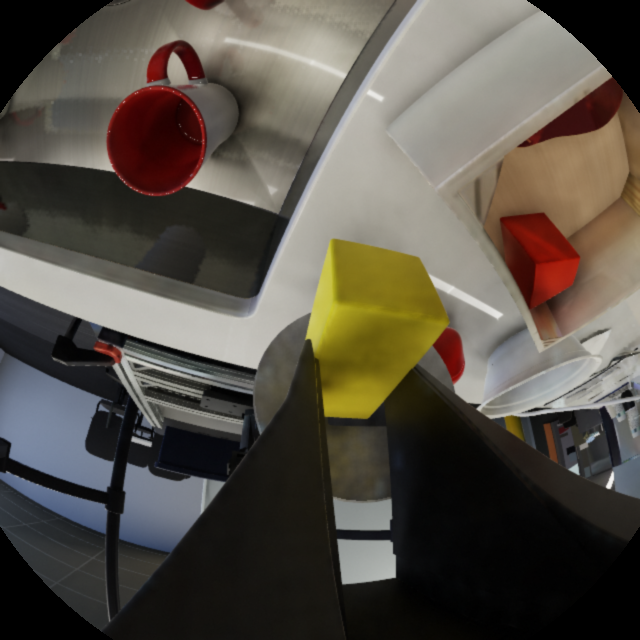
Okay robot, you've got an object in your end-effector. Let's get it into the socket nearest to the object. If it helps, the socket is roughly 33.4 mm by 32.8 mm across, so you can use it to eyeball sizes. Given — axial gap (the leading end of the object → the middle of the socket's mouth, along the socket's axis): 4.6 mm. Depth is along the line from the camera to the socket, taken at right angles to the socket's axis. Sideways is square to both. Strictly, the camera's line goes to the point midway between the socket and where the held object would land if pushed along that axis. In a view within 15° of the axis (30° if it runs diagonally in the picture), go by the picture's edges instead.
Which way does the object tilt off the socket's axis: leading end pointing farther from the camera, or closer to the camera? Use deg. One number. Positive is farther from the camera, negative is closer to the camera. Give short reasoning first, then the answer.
Leading end at (333, 386)
50 mm back along its center line: (373, 301)
If it were straight, that would be at (365, 314)
The difference has a component of 16.6 px farther from the camera
At about 2.72 px/mm, that's 16.6 / 2.72 = 6.1 mm
Its back end leans asin(6.1 / 50) = 7° that way, so its leading end points closer to the camera
So: -7

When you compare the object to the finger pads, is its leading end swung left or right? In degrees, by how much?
0°

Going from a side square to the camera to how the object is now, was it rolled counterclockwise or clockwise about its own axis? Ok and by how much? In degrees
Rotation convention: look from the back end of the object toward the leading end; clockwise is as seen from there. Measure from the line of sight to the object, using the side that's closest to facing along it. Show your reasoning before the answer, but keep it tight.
Across its leading end, its midline runs from (299, 382) to (365, 388)
Square to the camera, that would run from (303, 371) to (364, 400)
So it's rolled about 24° counterclockwise
So: counterclockwise, 24°

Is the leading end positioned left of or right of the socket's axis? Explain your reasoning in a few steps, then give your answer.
Leading end at (333, 386), socket at (364, 391)
Gap along the axis ≈ 4.6 mm
Pushed straight in, it lands at (331, 390)
Its miss has a component of 28.6 px left
Scale that way ≈ 2.24 px/mm
Offset = 28.6 / 2.24 = 12.8 mm
So: left
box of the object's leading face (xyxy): [298, 354, 368, 419]
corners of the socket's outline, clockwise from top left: (328, 356), (395, 361), (402, 426), (327, 425)
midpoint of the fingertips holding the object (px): (348, 351)
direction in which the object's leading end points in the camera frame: [-0.19, 0.66, 0.72]
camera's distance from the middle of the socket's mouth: 12.0 cm
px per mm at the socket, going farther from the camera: 2.0
